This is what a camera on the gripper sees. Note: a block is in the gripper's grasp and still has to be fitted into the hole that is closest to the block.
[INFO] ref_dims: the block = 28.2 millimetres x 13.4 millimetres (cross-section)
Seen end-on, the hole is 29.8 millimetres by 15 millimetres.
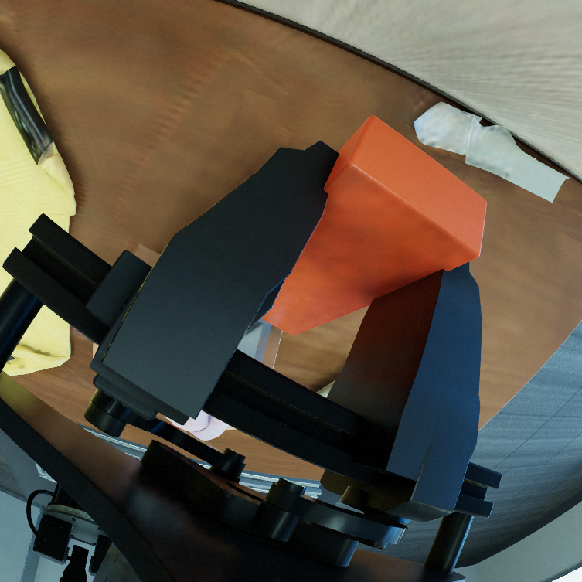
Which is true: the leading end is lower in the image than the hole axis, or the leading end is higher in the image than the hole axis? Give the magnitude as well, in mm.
8.4 mm higher
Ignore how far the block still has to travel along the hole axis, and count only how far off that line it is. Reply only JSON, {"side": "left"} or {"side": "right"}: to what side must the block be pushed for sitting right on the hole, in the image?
{"side": "left"}
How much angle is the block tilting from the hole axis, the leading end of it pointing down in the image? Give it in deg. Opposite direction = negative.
-8
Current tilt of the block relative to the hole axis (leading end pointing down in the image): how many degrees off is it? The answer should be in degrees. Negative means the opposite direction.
-8
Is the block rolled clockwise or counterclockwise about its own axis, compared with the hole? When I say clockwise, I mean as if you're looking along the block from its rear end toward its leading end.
Clockwise
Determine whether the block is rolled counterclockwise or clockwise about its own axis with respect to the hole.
Clockwise
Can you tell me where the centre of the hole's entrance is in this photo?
(222, 325)
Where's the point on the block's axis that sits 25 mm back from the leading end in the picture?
(292, 283)
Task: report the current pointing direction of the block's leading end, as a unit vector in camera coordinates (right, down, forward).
[-0.44, 0.38, 0.81]
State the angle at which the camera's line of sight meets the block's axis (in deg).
22
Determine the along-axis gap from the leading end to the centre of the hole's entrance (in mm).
11.8
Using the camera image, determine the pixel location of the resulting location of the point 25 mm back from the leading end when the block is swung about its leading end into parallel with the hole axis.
(300, 275)
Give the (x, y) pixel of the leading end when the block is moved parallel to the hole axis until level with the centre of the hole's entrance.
(253, 311)
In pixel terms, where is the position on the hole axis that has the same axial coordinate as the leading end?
(233, 316)
